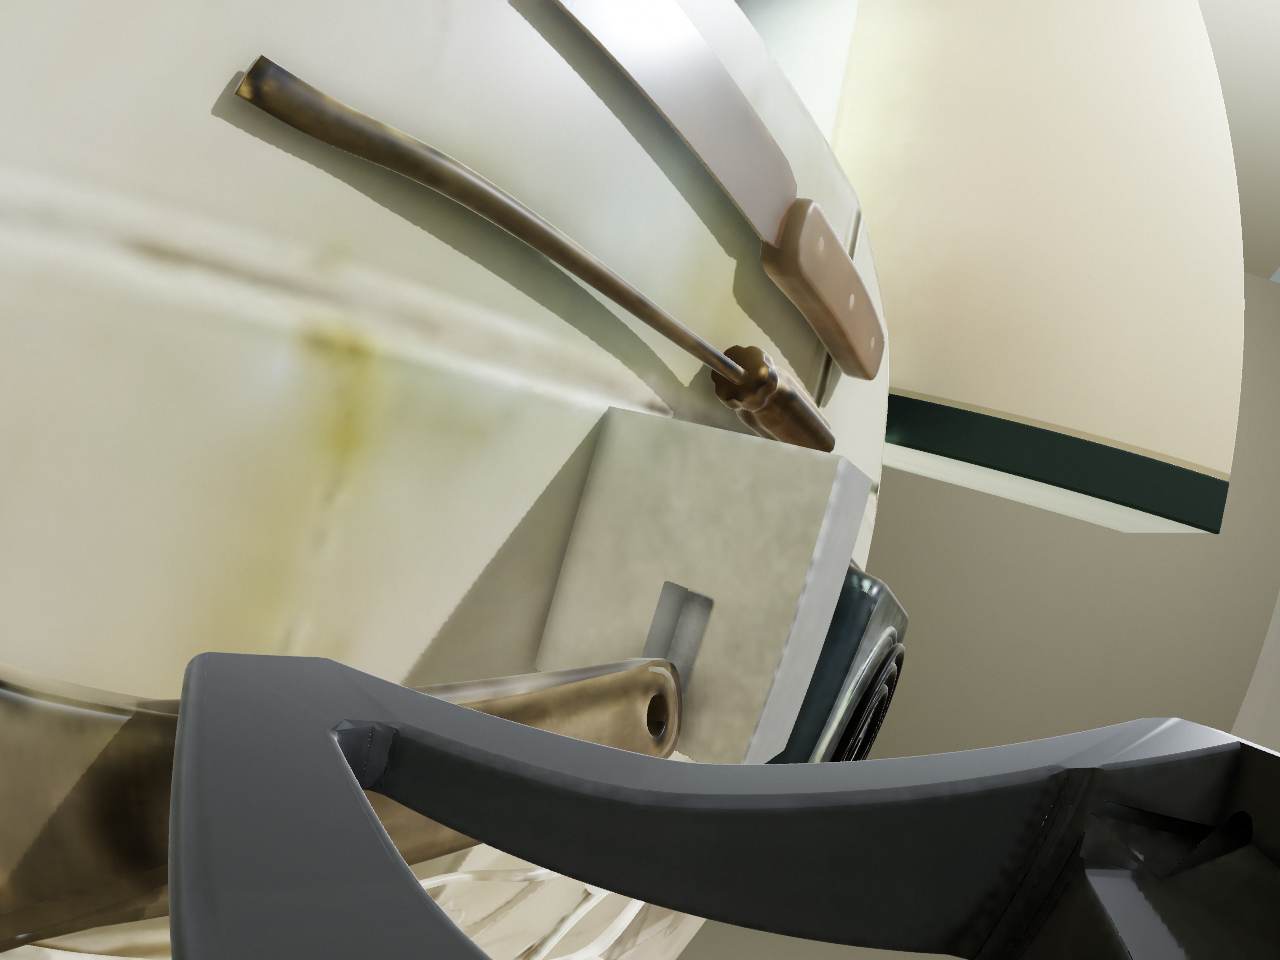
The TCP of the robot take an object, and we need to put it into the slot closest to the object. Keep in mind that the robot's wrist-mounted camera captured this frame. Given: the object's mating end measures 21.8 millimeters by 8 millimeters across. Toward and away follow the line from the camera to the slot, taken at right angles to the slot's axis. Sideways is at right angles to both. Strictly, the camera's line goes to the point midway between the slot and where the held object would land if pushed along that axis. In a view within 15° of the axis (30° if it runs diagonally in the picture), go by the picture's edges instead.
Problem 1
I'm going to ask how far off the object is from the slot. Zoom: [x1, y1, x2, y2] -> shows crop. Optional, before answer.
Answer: [440, 550, 820, 930]
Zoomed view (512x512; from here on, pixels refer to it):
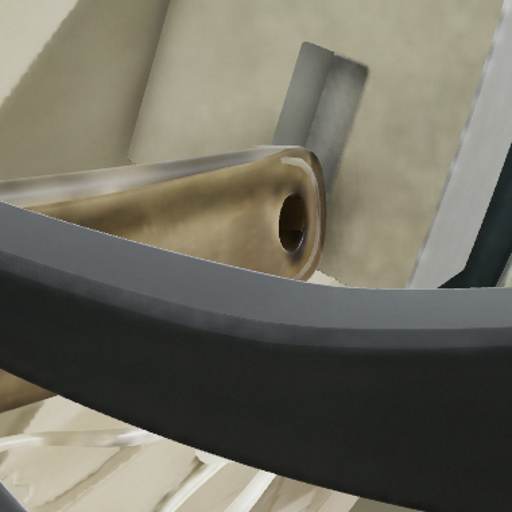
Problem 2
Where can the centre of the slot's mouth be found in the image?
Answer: (312, 129)
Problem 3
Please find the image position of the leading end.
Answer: (306, 208)
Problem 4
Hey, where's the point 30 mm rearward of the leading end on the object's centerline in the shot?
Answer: (203, 237)
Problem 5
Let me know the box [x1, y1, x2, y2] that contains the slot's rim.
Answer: [257, 39, 370, 218]
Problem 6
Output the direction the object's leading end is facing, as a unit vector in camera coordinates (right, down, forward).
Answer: [0.47, 0.21, 0.86]
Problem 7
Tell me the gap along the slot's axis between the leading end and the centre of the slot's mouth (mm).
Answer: 5.8 mm
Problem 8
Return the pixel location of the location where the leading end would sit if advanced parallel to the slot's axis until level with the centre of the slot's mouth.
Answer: (324, 203)
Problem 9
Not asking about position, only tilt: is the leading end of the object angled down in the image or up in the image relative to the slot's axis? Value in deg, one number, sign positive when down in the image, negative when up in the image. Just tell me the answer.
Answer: +1
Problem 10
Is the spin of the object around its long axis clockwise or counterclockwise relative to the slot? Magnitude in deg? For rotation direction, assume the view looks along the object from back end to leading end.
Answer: Counterclockwise, 21 deg
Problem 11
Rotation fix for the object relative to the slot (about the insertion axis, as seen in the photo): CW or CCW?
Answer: CW
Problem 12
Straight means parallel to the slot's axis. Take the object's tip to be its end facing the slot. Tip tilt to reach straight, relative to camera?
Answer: 6° toward the camera.
